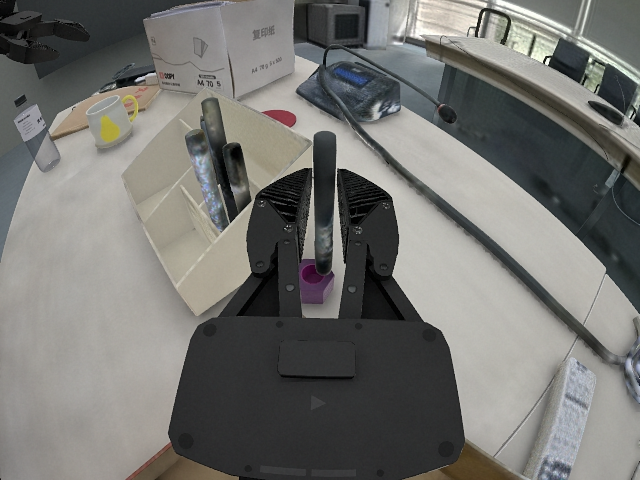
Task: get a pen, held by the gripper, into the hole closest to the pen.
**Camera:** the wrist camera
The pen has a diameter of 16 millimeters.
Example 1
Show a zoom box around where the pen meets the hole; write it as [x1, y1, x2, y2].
[280, 200, 380, 300]
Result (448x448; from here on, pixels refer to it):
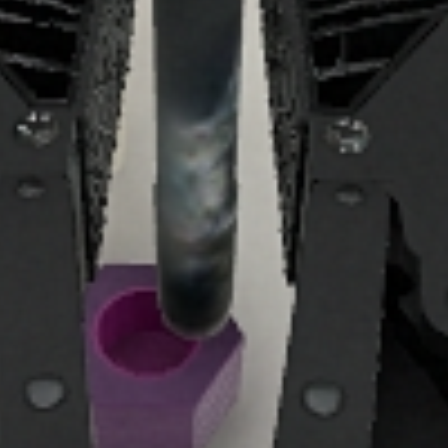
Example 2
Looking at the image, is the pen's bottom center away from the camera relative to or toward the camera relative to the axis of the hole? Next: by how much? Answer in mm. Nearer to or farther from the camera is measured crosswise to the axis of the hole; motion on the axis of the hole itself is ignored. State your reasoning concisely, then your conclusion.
Bottom at [195, 314], hole at [147, 331]
Gap along the axis ≈ 1.2 mm
Pushed straight in, it lands at [194, 317]
Its miss has a component of 15.6 px away from the camera
Scale that way ≈ 3.94 px/mm
Offset = 15.6 / 3.94 = 4.0 mm
=> 4.0 mm away
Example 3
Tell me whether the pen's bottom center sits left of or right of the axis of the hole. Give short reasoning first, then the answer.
Bottom at [195, 314], hole at [147, 331]
Gap along the axis ≈ 1.2 mm
Pushed straight in, it lands at [194, 317]
Its miss has a component of 47.3 px right
Scale that way ≈ 4.72 px/mm
Offset = 47.3 / 4.72 = 10.0 mm
=> Right
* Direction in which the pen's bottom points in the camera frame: [0.00, 0.64, 0.77]
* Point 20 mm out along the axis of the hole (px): [147, 277]
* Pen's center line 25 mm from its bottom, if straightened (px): [198, 243]
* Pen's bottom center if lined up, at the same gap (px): [147, 328]
